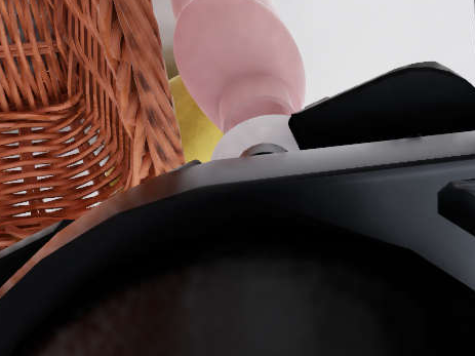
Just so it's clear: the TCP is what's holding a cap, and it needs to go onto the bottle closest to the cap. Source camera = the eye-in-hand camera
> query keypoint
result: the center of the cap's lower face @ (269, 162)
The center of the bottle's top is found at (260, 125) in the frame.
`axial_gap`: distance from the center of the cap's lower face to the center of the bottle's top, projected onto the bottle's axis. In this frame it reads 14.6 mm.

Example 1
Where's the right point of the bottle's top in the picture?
(295, 115)
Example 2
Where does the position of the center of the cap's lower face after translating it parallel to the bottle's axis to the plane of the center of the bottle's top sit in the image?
(259, 123)
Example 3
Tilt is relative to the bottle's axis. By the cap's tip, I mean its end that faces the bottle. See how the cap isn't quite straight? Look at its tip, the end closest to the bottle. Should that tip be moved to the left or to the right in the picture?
Left
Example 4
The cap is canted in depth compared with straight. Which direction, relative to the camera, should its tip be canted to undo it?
Toward the camera
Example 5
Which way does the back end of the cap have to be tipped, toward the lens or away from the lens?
Away from the lens
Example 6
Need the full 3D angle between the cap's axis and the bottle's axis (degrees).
5.0°
